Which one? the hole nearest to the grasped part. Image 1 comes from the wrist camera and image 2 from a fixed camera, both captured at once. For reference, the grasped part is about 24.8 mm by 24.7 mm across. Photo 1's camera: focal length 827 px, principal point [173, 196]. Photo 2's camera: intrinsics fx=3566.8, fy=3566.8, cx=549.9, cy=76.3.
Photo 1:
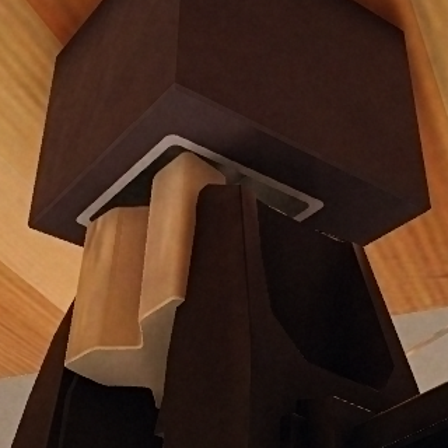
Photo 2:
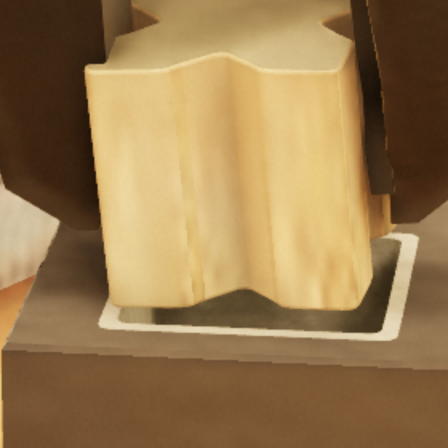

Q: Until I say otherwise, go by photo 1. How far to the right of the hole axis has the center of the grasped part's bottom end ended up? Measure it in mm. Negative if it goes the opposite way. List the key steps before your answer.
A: Leading end at [194, 226], hole at [196, 213]
Gap along the axis ≈ 2.8 mm
Pushed straight in, it lands at [194, 211]
Its miss has a component of 1.5 px to the left
Scale that way ≈ 6.37 px/mm
Offset = 1.5 / 6.37 = 0.2 mm
Answer: -0.2
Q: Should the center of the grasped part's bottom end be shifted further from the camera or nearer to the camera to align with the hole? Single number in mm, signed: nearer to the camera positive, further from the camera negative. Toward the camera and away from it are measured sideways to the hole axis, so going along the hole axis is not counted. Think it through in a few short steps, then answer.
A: Photo 1: leading end at [194, 226], hole at [196, 213]
Photo 2: leading end at [261, 254], hole at [264, 279]
Let g be the gap along the axis, d the offset away from photo 1's camera, and s the offset to the right in photo 1
s ≈ -0.2 mm
In photo 1 it looks 2.1 mm out along the axis: 0.84 g + 0.55 d = 2.1
In photo 2 it looks -0.2 mm across the axis (right is positive): 0.88 d - 0.47 s = -0.2
Solving: g = 2.7 mm, d = -0.3 mm
Answer: -0.3
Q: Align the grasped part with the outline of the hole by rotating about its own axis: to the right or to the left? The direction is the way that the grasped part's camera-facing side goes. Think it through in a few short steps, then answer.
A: Across its leading end, its midline runs from [131, 189] to [250, 261]
Matched to the hole, that would run from [126, 194] to [256, 257]
So it's rolled about 6° to the right
Answer: Left
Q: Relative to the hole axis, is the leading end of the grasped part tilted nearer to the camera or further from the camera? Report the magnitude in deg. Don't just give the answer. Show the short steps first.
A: If it were straight, the grasped part would be seen about 58° from end-on
It's seen about 51° from end-on
Its tail end leans 58 - 51 = 7° nearer to the camera, so its leading end points further from the camera
Answer: Further, 7 degrees
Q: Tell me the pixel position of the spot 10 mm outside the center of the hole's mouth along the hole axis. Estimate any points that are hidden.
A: [194, 268]
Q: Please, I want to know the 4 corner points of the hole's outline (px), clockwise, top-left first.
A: [85, 220], [173, 142], [312, 205], [213, 269]
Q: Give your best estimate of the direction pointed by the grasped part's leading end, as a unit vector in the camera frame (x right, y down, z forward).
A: [0.06, -0.75, 0.66]
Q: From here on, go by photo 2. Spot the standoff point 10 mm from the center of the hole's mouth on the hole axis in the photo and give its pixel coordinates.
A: [265, 184]
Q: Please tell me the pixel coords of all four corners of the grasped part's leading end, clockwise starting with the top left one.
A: [169, 200], [407, 202], [360, 312], [108, 308]
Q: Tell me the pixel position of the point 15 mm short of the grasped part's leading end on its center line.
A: [248, 114]
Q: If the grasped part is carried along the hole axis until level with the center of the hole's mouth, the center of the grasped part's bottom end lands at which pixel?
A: [261, 281]
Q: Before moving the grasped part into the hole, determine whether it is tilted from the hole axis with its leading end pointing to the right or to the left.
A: Right
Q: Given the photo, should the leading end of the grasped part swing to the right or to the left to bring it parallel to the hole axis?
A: Left
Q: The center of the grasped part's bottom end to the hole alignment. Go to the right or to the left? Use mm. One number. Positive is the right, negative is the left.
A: 0.2
